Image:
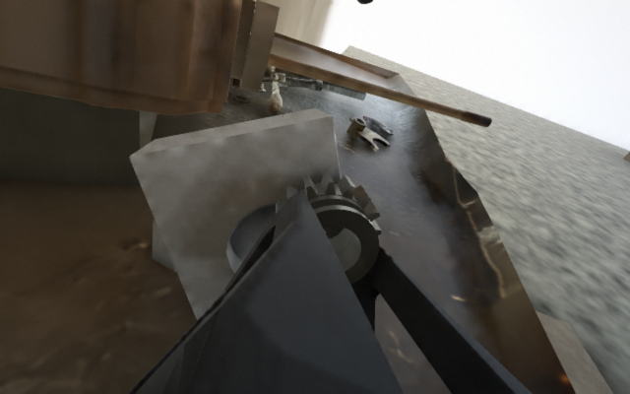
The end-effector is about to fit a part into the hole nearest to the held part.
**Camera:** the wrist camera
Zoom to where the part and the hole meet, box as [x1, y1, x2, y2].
[130, 70, 450, 390]
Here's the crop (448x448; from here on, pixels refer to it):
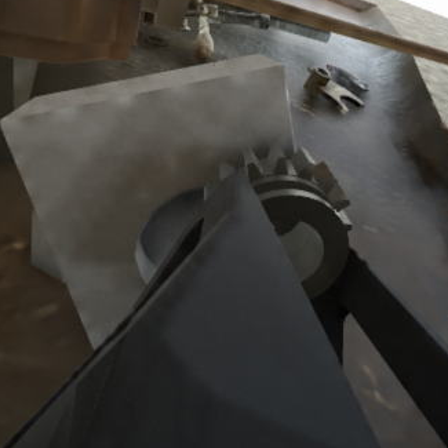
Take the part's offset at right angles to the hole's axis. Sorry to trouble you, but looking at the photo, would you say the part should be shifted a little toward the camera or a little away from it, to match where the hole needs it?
away
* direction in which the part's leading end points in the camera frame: [-0.12, -0.39, 0.91]
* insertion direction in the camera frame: [-0.20, -0.36, 0.91]
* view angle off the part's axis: 28.8°
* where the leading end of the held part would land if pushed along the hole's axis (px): (269, 206)
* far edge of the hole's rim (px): (228, 303)
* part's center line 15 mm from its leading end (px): (280, 238)
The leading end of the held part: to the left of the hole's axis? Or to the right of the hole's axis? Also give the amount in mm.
right, 20.3 mm
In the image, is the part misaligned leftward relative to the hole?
No
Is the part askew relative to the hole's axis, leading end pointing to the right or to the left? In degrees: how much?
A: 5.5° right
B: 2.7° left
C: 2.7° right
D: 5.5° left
A
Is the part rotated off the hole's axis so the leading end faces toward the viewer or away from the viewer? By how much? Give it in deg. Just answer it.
toward, 0.4°
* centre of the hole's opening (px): (208, 250)
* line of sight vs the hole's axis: 31.2°
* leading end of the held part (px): (271, 209)
